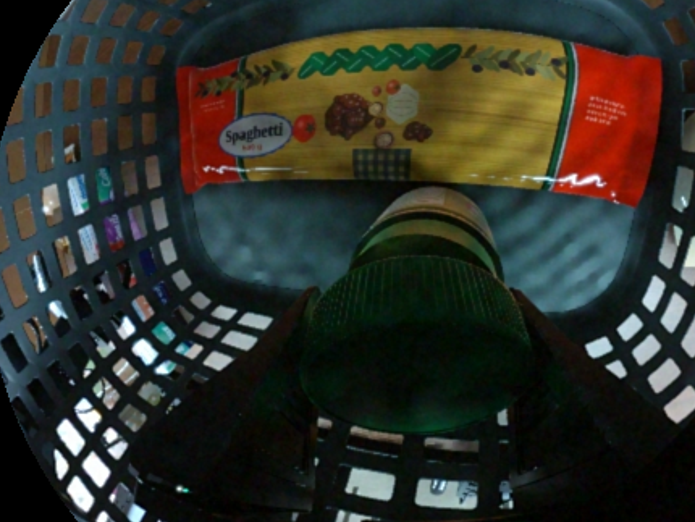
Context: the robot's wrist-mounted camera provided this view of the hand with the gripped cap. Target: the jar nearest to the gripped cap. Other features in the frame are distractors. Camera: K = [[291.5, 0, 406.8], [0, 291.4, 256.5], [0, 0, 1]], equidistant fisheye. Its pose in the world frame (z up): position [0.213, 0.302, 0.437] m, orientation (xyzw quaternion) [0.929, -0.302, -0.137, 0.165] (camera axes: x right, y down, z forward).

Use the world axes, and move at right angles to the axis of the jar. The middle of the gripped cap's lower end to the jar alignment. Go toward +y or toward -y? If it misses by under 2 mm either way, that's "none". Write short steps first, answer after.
Move to the right ≈ -0.6 mm, along [0.69, -0.72, 0.00]
Move further from the camera ≈ -0.7 mm, along [-0.72, -0.69, 0.00]
y: -0.6 × -0.72 + -0.7 × -0.69 = 0.9 mm
So: none

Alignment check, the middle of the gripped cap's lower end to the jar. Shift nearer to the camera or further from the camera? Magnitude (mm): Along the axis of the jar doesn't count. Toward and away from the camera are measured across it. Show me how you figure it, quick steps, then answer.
Leading end at (415, 341), jar at (419, 313)
Gap along the axis ≈ 15.2 mm
Pushed straight on, it lands at (421, 314)
Its miss has a component of 1.7 px further from the camera
Scale that way ≈ 2.26 px/mm
Offset = 1.7 / 2.26 = 0.8 mm
So: nearer, 0.8 mm

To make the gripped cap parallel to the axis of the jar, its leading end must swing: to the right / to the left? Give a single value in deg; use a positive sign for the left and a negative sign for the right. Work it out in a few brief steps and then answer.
Leading end at (415, 341)
20 mm back along its center line: (418, 396)
If it were straight, that would be at (405, 387)
The difference has a component of 14.5 px to the right
At about 3.69 px/mm, that's 14.5 / 3.69 = 3.9 mm
Its rear end leans asin(3.9 / 20) = 11° that way, so its leading end points to the left
So: -11

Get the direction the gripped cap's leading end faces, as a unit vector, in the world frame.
[-0.01, 0.27, -0.96]

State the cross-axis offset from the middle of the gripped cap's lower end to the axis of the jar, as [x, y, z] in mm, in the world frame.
[0.1, 0.9, 0.0]

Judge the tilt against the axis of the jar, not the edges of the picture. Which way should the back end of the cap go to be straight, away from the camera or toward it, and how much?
Toward the camera, 11 degrees.

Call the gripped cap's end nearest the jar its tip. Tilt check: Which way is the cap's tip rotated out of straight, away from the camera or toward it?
The tip is rotated 11° toward the camera.
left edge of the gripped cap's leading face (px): (311, 332)
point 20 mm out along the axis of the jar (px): (412, 349)
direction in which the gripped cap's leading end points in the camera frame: [-0.02, -0.57, 0.82]
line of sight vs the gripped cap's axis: 52 deg
